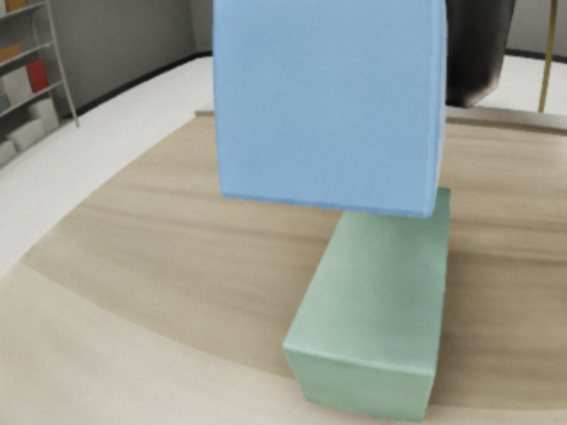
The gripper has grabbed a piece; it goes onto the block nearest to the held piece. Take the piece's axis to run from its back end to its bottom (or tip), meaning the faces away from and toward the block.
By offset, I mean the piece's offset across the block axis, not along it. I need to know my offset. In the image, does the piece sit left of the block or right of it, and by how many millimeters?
Left of it, 3.0 mm
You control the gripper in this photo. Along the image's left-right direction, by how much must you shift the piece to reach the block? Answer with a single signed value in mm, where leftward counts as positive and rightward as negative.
-3.0 mm
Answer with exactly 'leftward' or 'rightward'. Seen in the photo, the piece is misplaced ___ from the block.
leftward
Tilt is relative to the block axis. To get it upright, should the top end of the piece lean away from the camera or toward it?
toward
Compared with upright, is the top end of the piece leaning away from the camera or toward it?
away
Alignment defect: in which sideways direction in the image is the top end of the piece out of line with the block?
Right
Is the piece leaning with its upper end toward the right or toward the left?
Its upper end is leaning toward the right.
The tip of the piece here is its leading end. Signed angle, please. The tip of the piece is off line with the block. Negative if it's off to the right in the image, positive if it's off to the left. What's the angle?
2.5°
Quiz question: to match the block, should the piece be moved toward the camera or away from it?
Toward it
